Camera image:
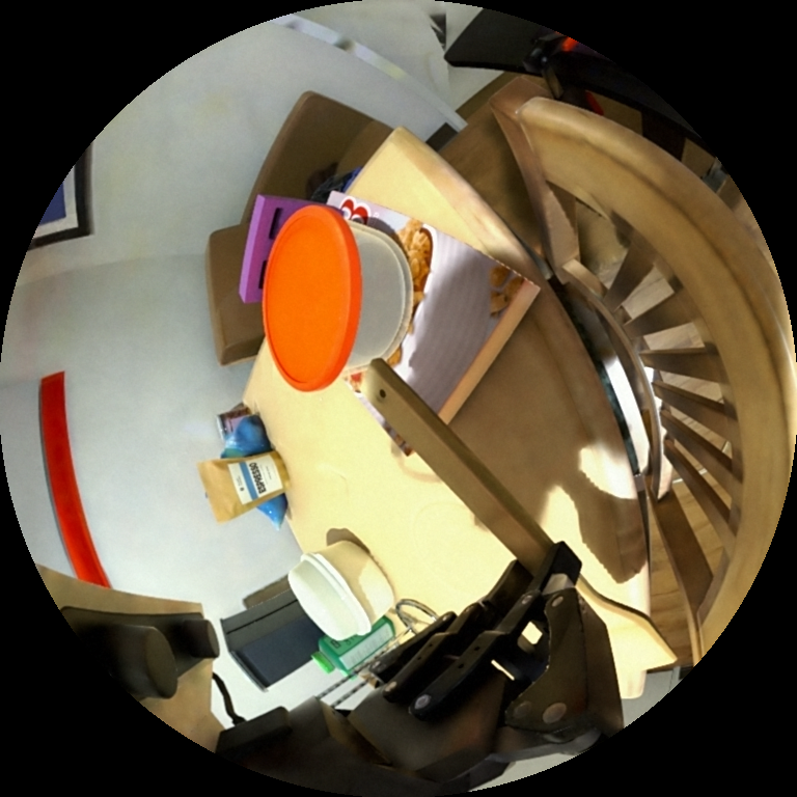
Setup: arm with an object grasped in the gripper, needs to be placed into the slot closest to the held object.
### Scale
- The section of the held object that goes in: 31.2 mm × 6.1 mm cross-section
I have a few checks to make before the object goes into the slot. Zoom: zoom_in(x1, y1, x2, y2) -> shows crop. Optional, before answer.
zoom_in(160, 150, 530, 520)
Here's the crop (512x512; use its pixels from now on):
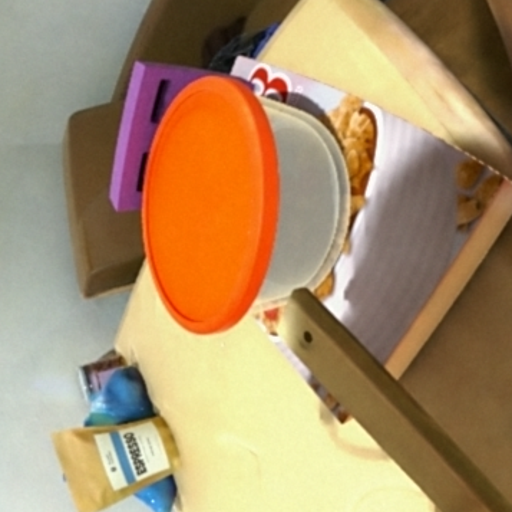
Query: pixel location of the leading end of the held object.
(288,309)
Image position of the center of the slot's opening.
(144,172)
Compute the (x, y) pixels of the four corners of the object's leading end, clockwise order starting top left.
(293,286), (303,284), (284,330), (275,333)
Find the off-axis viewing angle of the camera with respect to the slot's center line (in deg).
30
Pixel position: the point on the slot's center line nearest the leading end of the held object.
(266,338)
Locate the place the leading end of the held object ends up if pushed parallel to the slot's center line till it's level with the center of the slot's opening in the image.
(156,152)
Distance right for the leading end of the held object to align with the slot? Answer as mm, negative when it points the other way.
-14.1
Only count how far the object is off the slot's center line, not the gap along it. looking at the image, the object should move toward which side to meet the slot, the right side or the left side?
the left side
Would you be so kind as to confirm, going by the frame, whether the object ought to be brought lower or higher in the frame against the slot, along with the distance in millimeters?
Lower, 11.4 mm
